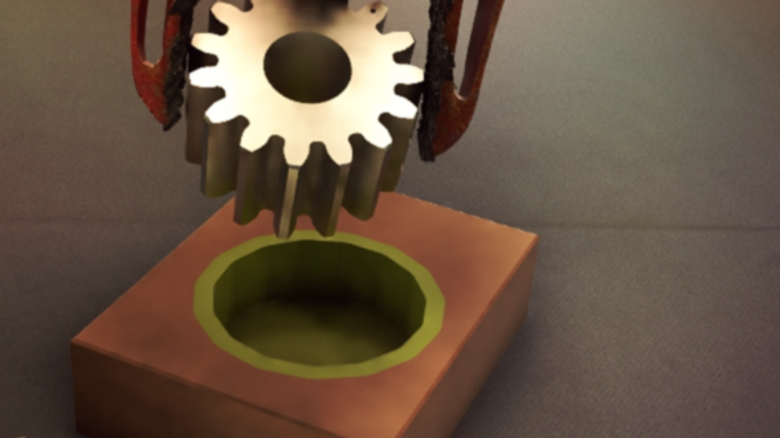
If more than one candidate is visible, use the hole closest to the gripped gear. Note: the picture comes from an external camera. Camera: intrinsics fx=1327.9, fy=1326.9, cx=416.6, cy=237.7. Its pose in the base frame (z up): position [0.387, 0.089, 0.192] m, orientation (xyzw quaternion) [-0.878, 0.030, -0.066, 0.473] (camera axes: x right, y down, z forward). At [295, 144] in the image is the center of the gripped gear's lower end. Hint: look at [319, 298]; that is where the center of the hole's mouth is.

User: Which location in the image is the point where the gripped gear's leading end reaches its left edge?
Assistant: [184, 134]

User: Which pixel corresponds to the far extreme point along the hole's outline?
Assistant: [321, 239]

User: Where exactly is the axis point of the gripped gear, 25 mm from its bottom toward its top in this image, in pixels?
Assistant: [307, 67]

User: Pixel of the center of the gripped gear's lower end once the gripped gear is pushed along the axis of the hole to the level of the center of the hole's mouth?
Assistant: [288, 315]

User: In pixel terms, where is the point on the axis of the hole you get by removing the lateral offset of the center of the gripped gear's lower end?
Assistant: [329, 130]

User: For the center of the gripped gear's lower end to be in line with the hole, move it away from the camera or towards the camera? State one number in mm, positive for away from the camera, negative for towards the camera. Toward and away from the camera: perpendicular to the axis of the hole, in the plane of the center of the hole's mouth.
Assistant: 6

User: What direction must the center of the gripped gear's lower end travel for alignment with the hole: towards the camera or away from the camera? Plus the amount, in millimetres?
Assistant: Away, 6 mm

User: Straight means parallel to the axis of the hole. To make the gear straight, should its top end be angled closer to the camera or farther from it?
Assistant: It should be angled farther from the camera.

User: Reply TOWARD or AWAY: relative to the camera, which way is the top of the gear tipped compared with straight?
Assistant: TOWARD

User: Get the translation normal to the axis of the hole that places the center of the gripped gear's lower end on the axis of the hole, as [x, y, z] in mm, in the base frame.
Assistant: [7.0, 6.0, 0.0]

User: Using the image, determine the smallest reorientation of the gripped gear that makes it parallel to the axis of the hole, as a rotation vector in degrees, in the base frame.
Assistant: [-28, -2, 0]

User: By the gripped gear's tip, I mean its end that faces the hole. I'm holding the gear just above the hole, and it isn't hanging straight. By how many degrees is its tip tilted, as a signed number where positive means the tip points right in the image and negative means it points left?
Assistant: -4°

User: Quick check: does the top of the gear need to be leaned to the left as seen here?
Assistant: Yes.

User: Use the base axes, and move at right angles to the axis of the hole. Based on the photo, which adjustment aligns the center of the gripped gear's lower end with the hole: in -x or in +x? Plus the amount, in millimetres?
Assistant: +x, 7 mm

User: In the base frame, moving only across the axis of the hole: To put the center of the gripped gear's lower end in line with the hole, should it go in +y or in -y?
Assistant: +y
